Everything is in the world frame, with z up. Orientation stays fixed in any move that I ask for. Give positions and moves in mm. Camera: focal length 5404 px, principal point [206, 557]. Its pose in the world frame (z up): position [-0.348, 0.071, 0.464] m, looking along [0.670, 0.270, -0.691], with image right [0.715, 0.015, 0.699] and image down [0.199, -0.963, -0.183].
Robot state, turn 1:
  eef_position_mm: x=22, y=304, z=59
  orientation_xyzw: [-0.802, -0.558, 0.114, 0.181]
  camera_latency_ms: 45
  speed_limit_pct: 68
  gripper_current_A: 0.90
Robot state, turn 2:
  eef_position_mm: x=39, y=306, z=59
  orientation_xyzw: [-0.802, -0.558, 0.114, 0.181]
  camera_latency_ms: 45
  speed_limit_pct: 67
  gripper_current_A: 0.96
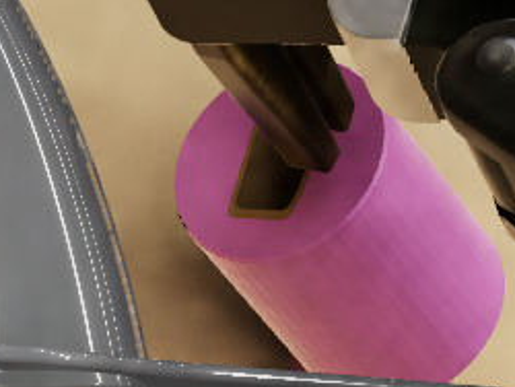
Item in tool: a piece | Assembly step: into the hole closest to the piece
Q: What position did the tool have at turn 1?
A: x=22, y=304, z=59

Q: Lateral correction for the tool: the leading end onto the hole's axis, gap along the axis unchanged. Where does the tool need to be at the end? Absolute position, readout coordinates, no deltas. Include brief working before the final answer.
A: Now at x=39, y=306, z=59
Move by x=-2, y=1, z=-7
x: 39 - 2 = 37
y: 306 + 1 = 307
z: 59 - 7 = 52
Answer: x=37, y=307, z=52

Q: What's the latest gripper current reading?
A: 0.96 A
